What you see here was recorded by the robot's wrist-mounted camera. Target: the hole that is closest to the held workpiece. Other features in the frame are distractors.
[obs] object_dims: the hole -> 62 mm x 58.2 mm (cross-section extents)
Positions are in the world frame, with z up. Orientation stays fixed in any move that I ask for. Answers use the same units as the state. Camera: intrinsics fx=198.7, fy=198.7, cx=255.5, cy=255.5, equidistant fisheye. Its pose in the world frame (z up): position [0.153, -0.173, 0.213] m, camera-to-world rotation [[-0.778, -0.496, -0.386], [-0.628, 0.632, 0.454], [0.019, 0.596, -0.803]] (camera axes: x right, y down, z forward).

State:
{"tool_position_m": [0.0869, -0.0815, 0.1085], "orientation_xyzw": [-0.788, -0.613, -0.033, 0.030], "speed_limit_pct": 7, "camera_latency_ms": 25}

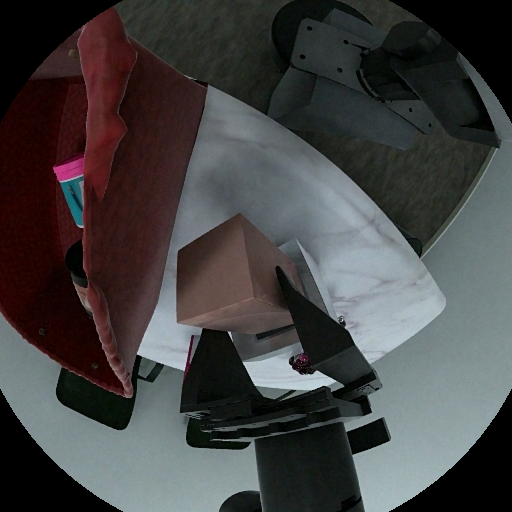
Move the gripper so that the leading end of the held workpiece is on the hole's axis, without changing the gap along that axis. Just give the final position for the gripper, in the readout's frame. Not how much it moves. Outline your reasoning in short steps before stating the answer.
Now at [0.0869, -0.0815, 0.1085]
Move by [-0.0003, 0.0019, 0.0022]
x: 0.0869 - 0.0003 = 0.0866
y: -0.0815 + 0.0019 = -0.0796
z: 0.1085 + 0.0022 = 0.1107
=> [0.0866, -0.0796, 0.1107]
